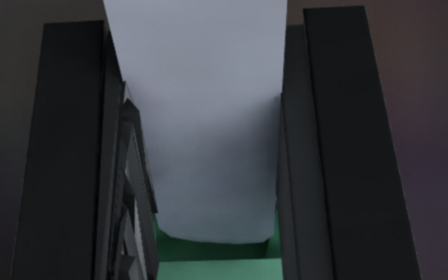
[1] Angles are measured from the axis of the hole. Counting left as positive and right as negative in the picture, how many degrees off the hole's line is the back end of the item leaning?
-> 3.9°
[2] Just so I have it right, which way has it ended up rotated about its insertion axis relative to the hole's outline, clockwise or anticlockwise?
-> Clockwise
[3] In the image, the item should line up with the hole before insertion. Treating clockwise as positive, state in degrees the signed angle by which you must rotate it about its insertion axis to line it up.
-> -7.0°
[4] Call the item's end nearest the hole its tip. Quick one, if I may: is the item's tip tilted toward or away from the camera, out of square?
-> Away
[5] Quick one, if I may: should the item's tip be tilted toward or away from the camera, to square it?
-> Toward
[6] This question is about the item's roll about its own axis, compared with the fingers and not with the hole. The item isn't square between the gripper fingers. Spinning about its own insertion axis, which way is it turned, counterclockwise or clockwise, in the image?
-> clockwise
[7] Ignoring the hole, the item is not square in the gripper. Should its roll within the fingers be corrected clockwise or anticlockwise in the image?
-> Anticlockwise
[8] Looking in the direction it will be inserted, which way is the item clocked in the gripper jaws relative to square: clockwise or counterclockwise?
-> Clockwise
